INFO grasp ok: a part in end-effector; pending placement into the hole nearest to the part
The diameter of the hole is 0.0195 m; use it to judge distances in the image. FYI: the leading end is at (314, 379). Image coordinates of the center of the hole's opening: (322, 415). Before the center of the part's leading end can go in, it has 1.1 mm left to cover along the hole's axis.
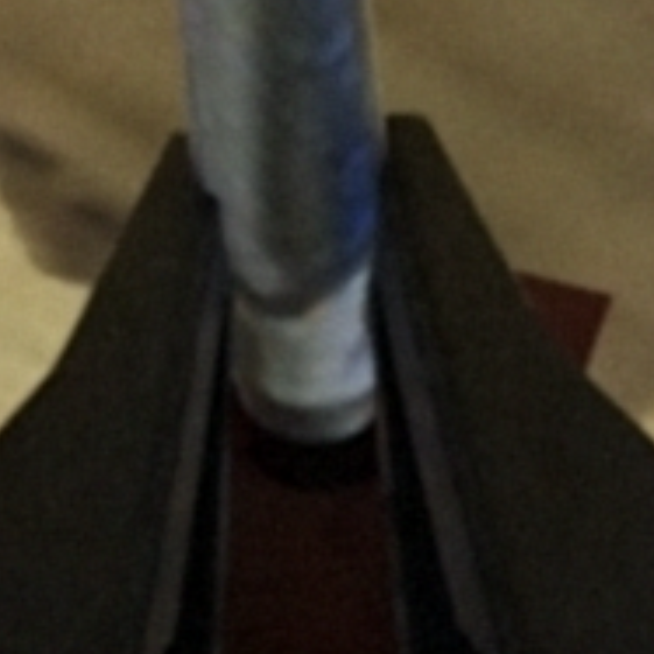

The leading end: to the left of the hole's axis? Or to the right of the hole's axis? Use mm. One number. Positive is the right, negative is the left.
-0.5

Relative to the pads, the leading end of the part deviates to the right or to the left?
Right

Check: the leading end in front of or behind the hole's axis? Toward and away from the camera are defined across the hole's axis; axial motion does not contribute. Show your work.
Leading end at (314, 379), hole at (322, 415)
Gap along the axis ≈ 1.1 mm
Pushed straight in, it lands at (314, 382)
Its miss has a component of 33.2 px away from the viewer
Scale that way ≈ 7.43 px/mm
Offset = 33.2 / 7.43 = 4.5 mm
Answer: Behind
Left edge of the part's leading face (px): (238, 386)
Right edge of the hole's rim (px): (410, 403)
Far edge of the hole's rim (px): (314, 343)
